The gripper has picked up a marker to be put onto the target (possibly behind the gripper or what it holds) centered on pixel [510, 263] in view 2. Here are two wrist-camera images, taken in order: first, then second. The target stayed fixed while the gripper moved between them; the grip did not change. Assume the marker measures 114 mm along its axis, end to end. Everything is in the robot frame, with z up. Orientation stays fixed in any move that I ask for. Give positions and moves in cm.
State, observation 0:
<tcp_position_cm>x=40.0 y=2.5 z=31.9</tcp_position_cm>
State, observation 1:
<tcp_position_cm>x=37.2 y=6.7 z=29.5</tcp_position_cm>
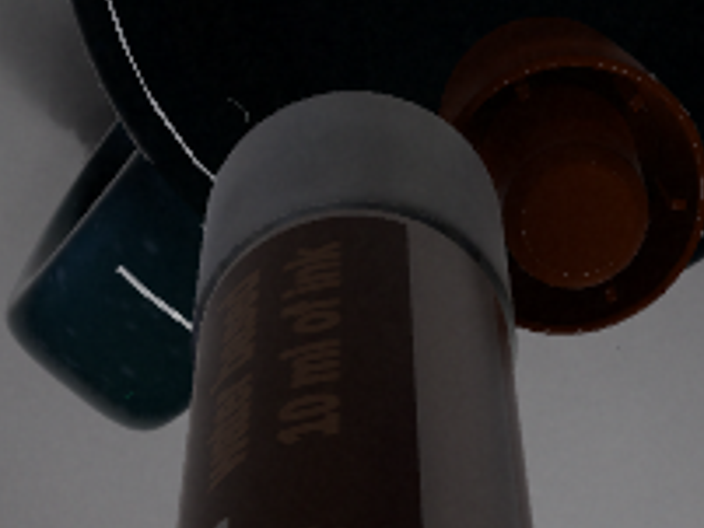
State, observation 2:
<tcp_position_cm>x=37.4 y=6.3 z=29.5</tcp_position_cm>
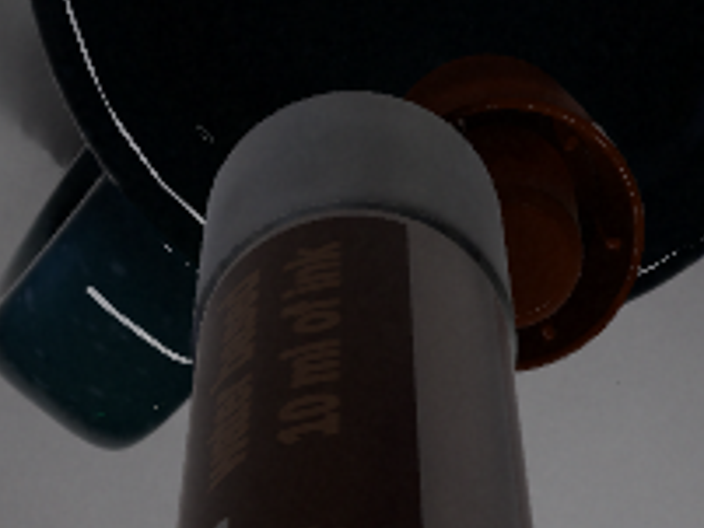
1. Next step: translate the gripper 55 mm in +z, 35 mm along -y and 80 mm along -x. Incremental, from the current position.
x=-8.0 y=-3.5 z=5.5

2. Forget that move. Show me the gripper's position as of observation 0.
x=40.0 y=2.5 z=31.9
